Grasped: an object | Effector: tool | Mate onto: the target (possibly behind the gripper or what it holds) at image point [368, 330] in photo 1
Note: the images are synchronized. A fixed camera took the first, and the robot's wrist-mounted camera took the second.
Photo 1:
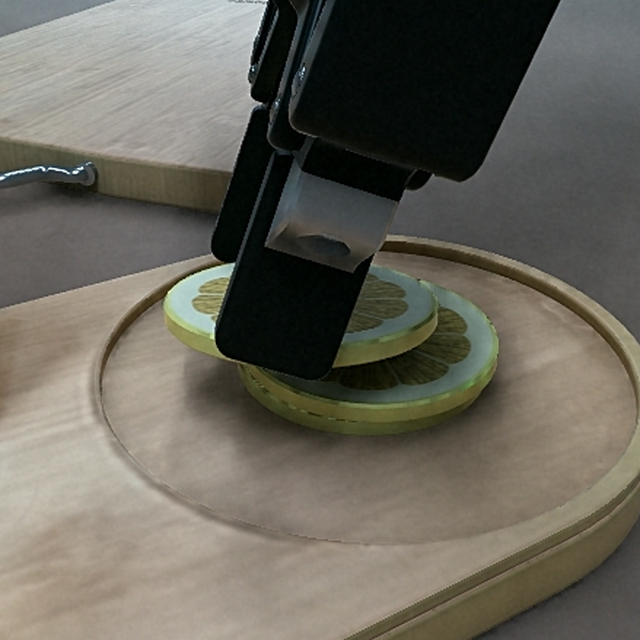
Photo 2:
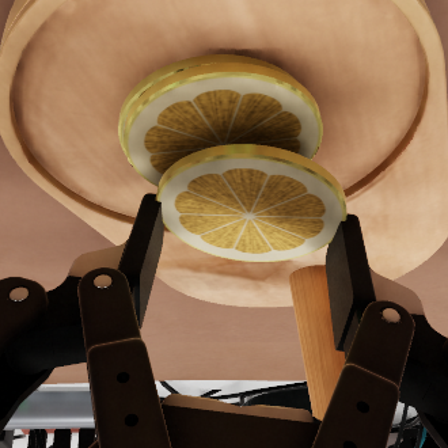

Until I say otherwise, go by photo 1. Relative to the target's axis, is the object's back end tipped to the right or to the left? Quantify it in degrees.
0 degrees
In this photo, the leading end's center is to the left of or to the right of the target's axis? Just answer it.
Left
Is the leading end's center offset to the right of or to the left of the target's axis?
Left
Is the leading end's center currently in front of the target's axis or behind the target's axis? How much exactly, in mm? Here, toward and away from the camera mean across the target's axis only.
11 mm in front
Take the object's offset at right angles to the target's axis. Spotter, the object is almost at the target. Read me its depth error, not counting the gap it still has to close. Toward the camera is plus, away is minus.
+11 mm
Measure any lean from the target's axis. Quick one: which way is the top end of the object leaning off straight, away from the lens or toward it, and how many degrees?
Away from the lens, 10°
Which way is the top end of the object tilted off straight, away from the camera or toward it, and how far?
Away from the camera, 10 degrees
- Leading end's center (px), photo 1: (300, 314)
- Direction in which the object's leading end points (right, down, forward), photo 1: [0.01, 0.97, 0.26]
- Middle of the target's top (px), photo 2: (224, 147)
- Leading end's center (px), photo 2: (250, 205)
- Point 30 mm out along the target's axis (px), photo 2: (232, 237)
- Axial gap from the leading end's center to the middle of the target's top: 10 mm
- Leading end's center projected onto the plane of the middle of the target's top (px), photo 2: (247, 178)
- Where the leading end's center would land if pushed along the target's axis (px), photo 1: (300, 354)
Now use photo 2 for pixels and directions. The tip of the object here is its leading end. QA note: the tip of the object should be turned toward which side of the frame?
Left
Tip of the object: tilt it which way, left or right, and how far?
10° to the left
